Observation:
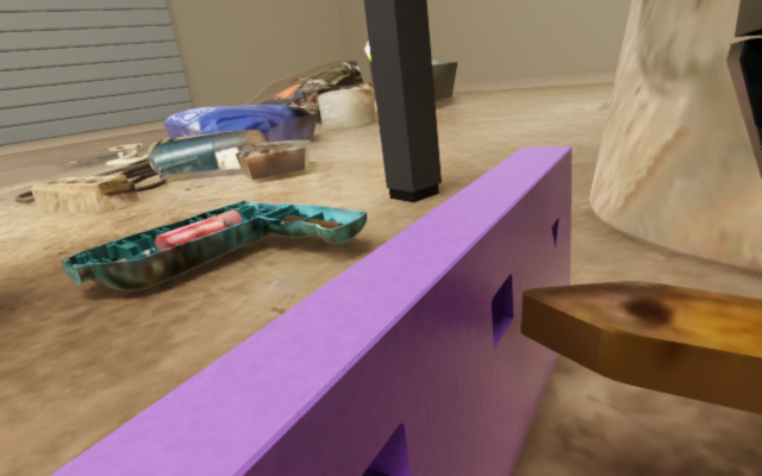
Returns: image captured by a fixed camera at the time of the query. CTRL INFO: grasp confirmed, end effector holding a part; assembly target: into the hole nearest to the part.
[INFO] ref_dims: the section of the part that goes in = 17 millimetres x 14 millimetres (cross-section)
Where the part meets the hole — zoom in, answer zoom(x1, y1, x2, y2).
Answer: zoom(382, 96, 762, 476)
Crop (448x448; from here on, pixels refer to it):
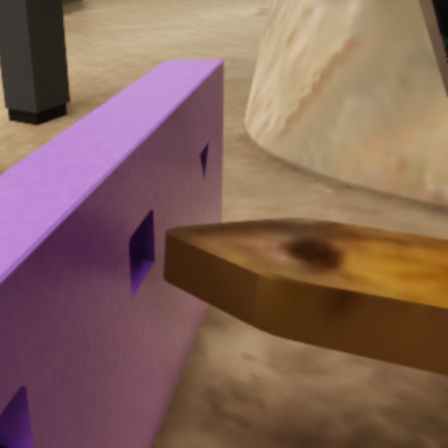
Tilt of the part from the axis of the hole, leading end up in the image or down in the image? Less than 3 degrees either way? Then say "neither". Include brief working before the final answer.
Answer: Leading end at x=164, y=253
50 mm back along its center line: x=419, y=298
If it were straight, that would be at x=424, y=293
The difference has a component of 5.8 px down in the image
At about 5.13 px/mm, that's 5.8 / 5.13 = 1.1 mm
Its rear end leans asin(1.1 / 50) = 1° that way, so its leading end points up in the image
Final answer: neither
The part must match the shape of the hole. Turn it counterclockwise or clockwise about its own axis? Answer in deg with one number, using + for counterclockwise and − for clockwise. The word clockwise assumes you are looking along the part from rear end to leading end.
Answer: -1
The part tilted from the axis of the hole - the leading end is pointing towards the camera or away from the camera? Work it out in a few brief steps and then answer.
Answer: Leading end at x=164, y=253
50 mm back along its center line: x=419, y=298
If it were straight, that would be at x=424, y=293
The difference has a component of 3.4 px away from the camera
At about 0.74 px/mm, that's 3.4 / 0.74 = 4.6 mm
Its rear end leans asin(4.6 / 50) = 5° that way, so its leading end points towards the camera
Final answer: towards
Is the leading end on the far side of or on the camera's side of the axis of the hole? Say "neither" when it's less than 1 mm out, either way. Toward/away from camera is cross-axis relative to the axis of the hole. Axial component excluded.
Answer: far side
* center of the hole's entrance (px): x=142, y=251
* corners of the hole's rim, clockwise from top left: x=153, y=206, x=154, y=261, x=131, y=299, x=128, y=239
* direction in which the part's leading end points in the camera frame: [-0.89, -0.11, 0.45]
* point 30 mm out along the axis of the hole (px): x=281, y=273
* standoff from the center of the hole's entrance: 4.5 mm
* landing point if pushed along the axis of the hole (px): x=145, y=250
